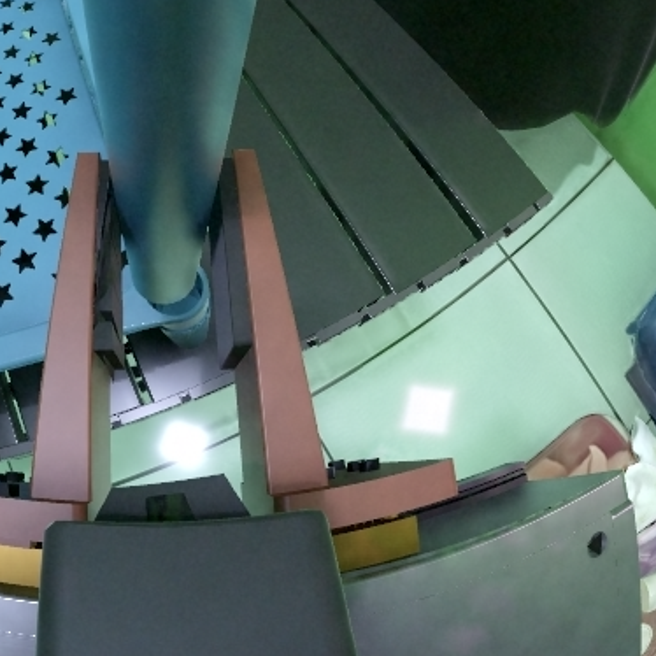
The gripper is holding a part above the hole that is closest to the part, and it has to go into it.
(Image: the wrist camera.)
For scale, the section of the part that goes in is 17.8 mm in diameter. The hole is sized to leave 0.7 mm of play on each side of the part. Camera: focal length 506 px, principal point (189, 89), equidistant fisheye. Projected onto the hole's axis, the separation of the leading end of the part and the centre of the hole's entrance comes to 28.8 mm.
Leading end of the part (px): (163, 275)
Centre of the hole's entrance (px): (173, 287)
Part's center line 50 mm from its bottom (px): (164, 187)
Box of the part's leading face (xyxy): [131, 246, 195, 305]
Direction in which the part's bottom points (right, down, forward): [-0.05, 0.65, 0.76]
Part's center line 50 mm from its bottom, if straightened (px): (132, 189)
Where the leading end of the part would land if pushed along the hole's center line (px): (174, 303)
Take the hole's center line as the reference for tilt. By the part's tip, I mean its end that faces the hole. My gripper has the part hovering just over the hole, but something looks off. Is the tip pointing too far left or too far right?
Too far left.
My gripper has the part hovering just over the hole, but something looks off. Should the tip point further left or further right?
Further right.
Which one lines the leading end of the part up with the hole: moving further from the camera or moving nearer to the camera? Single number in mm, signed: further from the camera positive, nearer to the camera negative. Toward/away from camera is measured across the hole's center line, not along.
+5.6
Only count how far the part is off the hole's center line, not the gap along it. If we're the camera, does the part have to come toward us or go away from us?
away from us
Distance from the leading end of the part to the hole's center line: 5.8 mm
